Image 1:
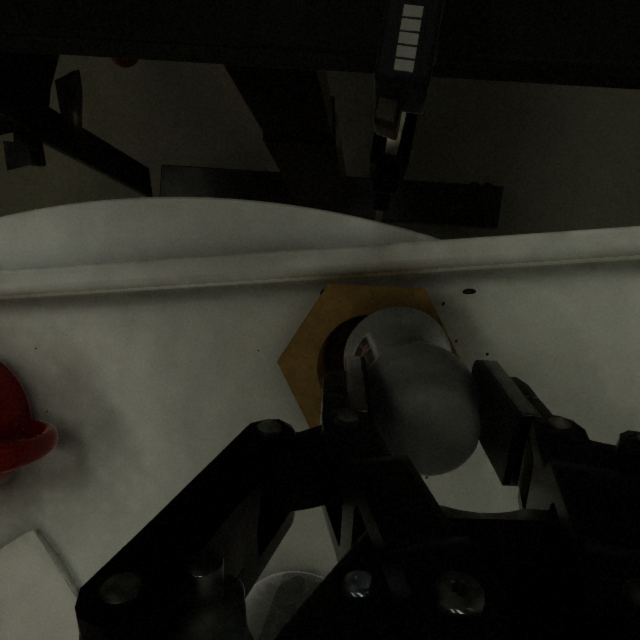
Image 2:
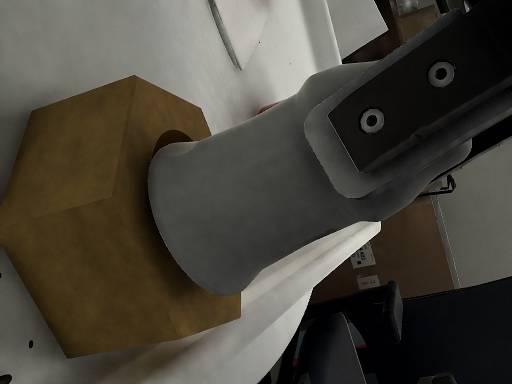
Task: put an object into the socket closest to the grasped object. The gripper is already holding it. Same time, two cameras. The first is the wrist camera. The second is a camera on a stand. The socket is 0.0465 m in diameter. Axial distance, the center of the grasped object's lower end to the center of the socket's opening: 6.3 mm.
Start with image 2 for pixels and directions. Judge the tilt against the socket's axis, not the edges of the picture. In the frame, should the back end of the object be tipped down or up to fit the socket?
down
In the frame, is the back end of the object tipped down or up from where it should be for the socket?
up
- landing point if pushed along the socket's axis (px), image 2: [180, 225]
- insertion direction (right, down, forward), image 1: [0.10, -0.05, 0.99]
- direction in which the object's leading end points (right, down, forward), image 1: [0.00, -0.23, 0.97]
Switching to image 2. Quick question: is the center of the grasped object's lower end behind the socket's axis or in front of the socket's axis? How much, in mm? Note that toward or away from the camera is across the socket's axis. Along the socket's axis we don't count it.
in front, 11 mm
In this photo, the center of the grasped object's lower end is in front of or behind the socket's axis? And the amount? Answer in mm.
in front, 11 mm
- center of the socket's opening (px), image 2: [193, 206]
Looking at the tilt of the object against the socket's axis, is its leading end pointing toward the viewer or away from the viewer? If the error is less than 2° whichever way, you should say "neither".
away
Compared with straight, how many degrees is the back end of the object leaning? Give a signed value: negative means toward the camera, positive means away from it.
-4.5°
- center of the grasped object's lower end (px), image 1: [396, 358]
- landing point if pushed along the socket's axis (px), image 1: [396, 356]
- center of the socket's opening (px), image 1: [370, 368]
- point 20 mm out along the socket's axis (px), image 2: [255, 190]
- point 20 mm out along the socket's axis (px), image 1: [370, 376]
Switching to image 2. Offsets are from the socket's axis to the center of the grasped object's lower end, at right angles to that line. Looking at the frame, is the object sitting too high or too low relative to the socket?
Too low
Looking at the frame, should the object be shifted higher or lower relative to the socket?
Higher
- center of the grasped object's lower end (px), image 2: [201, 220]
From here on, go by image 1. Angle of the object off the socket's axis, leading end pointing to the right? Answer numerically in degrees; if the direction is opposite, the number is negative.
-5.4
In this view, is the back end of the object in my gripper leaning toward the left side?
No
